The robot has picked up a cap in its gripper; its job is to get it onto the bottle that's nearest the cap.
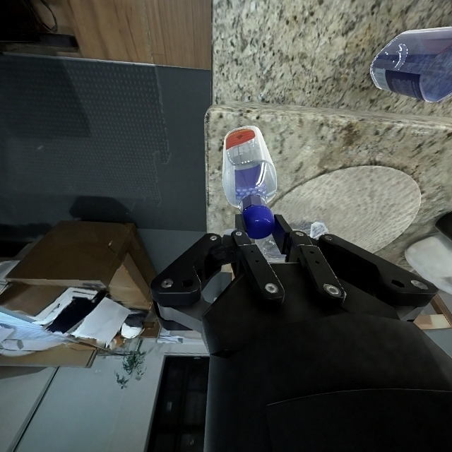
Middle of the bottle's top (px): (254,214)
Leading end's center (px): (256,216)
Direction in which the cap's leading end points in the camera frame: [-0.01, -0.72, 0.70]
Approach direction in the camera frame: [0.01, -0.72, 0.70]
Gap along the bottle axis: 3 mm
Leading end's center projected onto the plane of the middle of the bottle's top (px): (256,214)
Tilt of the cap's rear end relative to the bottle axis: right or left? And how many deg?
Right, 1°
